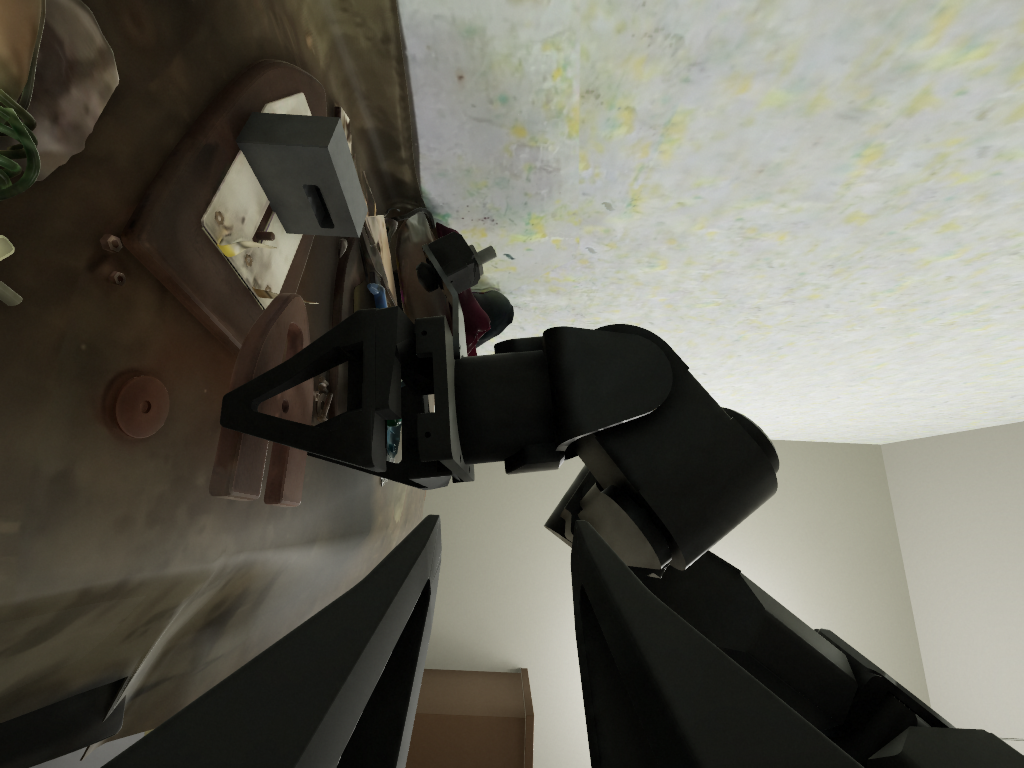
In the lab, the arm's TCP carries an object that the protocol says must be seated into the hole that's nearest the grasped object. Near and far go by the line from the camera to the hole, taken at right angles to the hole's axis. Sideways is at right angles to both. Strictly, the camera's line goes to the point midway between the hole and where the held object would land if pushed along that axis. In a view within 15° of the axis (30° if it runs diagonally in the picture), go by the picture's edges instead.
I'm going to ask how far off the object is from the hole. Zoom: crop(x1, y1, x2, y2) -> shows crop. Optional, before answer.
crop(0, 130, 460, 590)
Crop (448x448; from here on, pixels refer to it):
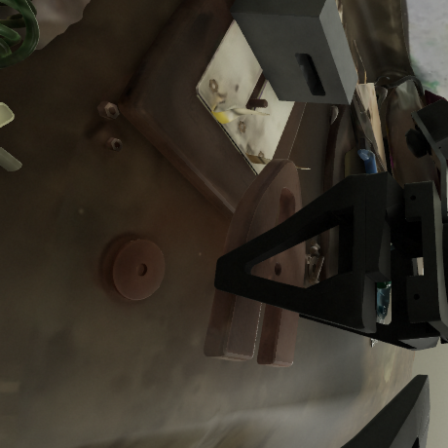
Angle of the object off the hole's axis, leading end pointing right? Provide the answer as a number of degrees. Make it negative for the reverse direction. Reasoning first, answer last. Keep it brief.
Leading end at (286,161)
50 mm back along its center line: (274,238)
If it were straight, that would be at (260,231)
The difference has a component of 15.5 px right
At about 2.04 px/mm, that's 15.5 / 2.04 = 7.6 mm
Its tail end leans asin(7.6 / 50) = 9° that way, so its leading end points left
Final answer: -9
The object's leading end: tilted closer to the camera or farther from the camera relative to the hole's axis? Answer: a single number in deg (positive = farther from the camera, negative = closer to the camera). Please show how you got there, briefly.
If it were straight, the object would be seen about 55° from end-on
It's seen about 61° from end-on
Its tail end leans 61 - 55 = 6° farther from the camera, so its leading end points closer to the camera
Final answer: -6
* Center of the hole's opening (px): (311,75)
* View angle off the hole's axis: 45°
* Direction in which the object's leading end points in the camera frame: [-0.03, -0.94, 0.34]
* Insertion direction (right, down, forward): [0.04, -0.87, 0.49]
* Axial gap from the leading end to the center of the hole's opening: 75.6 mm
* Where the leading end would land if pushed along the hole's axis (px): (318,77)
